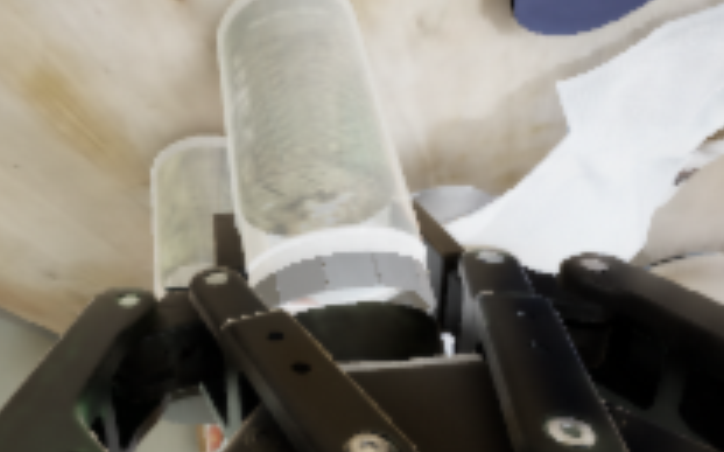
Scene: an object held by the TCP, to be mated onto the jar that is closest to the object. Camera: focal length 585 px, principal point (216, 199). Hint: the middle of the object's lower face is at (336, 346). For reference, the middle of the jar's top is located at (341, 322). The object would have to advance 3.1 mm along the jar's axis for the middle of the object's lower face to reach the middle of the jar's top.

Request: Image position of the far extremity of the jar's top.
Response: (346, 349)

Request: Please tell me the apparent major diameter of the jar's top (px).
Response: 183

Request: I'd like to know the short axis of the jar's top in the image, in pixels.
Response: 61

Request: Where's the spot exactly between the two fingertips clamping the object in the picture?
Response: (311, 235)

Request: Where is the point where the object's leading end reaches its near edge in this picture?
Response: (327, 304)

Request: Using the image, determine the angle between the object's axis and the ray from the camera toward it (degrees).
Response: 69

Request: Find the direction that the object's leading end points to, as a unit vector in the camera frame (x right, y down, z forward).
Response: [-0.07, -0.80, 0.59]

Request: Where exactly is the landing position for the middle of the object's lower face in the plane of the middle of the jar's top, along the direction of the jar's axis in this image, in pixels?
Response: (334, 334)

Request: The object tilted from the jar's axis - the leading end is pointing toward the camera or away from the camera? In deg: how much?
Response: 4° away

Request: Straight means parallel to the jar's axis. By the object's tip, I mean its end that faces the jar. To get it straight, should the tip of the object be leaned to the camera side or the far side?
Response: Lean it 4° to the camera side.

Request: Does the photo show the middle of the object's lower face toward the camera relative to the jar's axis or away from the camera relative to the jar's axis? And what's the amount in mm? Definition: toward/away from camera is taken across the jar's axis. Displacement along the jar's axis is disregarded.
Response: Can't tell exactly from this view: probably between 1 mm toward and 10 mm away. I'd look again from closer, or from another side.

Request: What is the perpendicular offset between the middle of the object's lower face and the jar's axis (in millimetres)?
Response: 8
